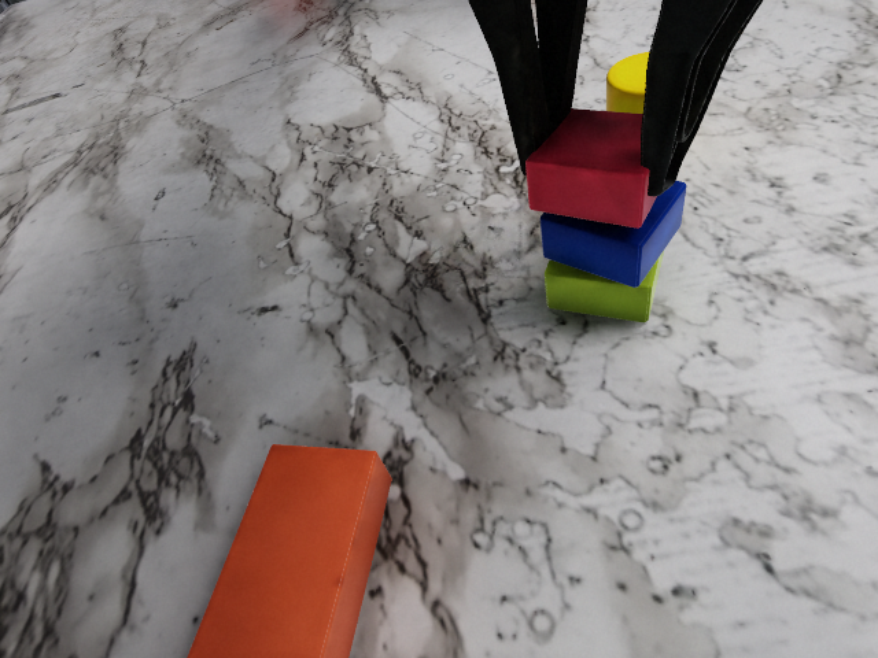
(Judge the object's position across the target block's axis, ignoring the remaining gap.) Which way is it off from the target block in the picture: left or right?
Left
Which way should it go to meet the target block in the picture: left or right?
Right
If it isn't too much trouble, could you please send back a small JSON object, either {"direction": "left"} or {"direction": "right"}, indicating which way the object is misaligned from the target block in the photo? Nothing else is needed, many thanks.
{"direction": "left"}
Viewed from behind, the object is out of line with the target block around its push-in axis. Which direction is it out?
Counterclockwise
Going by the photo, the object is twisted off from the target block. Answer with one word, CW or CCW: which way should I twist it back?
CW
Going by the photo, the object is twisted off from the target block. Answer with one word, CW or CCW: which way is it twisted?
CCW
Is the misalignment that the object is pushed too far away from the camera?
Yes
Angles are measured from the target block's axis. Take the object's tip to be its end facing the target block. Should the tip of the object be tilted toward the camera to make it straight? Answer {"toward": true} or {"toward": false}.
{"toward": false}
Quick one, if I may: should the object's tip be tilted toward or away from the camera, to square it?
Away
